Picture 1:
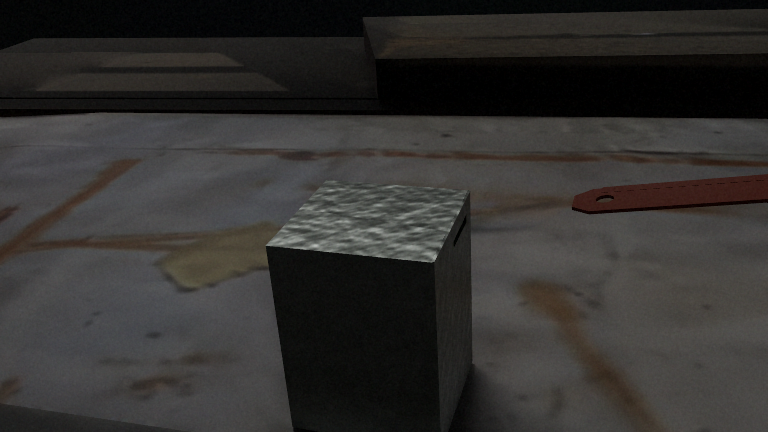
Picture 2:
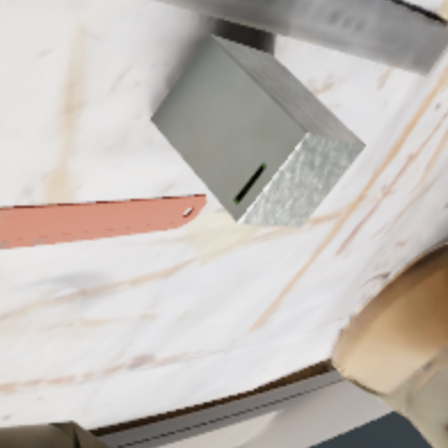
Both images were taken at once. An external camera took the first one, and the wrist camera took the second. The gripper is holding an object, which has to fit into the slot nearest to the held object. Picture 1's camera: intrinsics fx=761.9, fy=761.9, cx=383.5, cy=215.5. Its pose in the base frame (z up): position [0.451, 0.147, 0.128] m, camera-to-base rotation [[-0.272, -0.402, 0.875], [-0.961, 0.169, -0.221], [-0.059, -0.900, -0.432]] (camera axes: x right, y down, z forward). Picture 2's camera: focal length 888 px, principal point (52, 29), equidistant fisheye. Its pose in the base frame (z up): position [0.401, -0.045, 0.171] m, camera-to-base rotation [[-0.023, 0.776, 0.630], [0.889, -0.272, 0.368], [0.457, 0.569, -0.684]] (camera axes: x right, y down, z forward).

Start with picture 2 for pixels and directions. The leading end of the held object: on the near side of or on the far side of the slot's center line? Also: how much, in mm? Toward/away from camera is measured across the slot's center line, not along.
1 mm to the near side

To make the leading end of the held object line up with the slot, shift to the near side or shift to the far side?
far side

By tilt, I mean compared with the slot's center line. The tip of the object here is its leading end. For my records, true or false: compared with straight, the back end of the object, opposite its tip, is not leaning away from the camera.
True

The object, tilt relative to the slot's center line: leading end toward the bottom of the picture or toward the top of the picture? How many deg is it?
5° up

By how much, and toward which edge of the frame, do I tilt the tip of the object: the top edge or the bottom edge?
5° toward the bottom edge
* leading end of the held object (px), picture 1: (573, 202)
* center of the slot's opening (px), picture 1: (460, 231)
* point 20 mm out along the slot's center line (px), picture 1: (546, 239)
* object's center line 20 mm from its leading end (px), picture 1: (666, 195)
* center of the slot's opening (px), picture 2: (250, 183)
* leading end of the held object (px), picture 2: (200, 209)
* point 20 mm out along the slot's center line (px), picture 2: (210, 178)
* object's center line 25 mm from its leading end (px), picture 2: (152, 214)
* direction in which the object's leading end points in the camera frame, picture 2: [0.63, 0.12, 0.77]
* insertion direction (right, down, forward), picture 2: [0.73, 0.20, 0.65]
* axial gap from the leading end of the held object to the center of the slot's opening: 25 mm
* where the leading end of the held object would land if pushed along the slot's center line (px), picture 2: (250, 213)
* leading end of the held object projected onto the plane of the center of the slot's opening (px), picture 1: (465, 194)

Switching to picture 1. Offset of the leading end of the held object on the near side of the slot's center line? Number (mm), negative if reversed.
-3

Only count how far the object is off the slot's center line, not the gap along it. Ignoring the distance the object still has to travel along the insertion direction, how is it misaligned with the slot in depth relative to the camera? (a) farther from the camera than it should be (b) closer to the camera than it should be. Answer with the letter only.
a

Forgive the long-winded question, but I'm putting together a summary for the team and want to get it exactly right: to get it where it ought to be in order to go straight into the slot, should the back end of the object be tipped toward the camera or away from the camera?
Away
